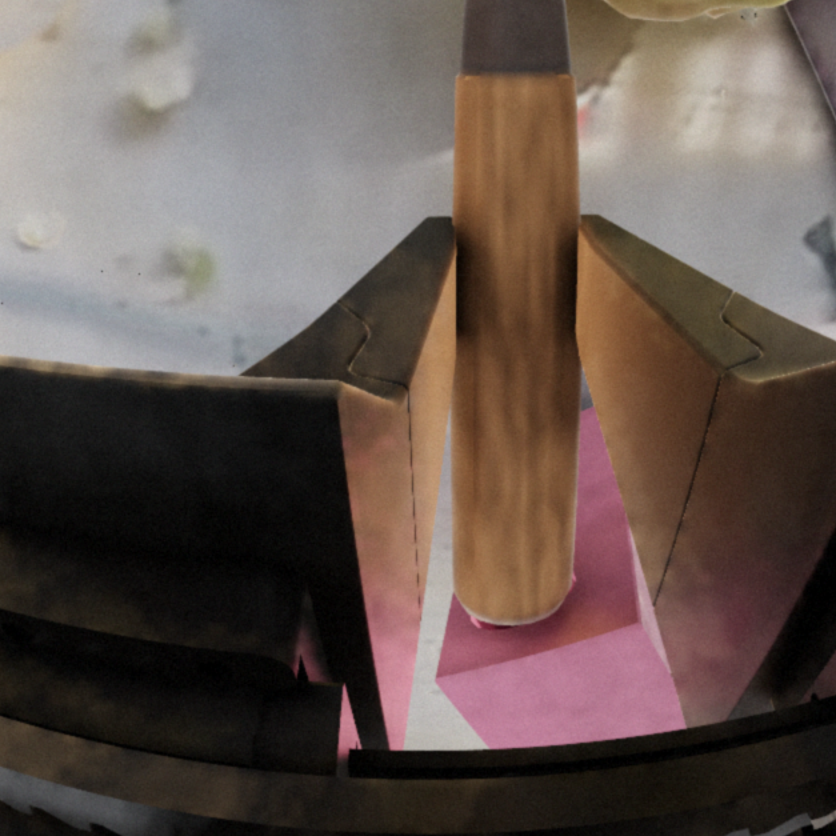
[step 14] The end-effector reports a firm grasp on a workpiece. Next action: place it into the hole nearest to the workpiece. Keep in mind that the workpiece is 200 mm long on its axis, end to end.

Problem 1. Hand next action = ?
Swing the workpiece's tail end 22.0 degrees left and 13.7 degrees to the far side, pivoting on its leading end. Move the workpiece 2.4 mm right and 6.5 mm to the far side. Then slide it straight in.
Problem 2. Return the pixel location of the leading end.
(511, 603)
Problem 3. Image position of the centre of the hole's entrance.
(522, 597)
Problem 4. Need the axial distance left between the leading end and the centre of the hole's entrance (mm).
4.7
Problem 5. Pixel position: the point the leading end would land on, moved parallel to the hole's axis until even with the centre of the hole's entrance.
(522, 619)
